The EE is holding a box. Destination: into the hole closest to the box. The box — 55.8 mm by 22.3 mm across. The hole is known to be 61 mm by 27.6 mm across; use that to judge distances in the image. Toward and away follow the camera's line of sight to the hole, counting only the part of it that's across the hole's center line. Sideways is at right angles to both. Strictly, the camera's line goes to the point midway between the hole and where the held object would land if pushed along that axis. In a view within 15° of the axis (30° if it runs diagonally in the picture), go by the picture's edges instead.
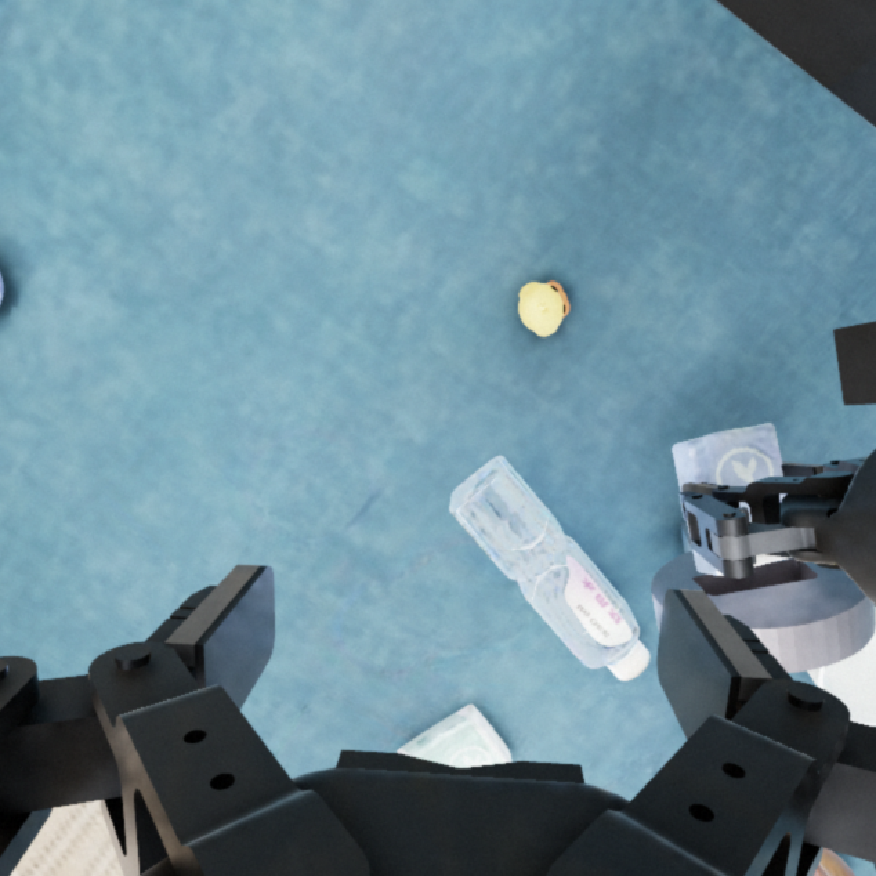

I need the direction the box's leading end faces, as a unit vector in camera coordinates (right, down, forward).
[0.21, 0.98, -0.07]
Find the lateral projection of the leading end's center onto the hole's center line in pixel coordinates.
(752, 565)
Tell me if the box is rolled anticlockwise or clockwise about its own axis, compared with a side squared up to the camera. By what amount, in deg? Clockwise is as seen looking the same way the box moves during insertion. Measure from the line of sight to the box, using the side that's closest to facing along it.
30.5° anticlockwise
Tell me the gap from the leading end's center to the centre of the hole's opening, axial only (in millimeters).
7
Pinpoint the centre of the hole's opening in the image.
(753, 577)
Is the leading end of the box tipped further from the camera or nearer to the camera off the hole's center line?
nearer
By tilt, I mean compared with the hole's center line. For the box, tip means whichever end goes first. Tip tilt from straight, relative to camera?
14.8° toward the camera.
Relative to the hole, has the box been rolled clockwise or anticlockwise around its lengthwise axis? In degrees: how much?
13.7° anticlockwise
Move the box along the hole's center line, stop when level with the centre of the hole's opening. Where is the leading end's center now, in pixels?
(754, 577)
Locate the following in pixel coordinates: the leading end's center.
(752, 565)
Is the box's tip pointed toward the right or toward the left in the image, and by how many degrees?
Toward the right, 5.5°
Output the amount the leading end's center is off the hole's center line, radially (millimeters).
0
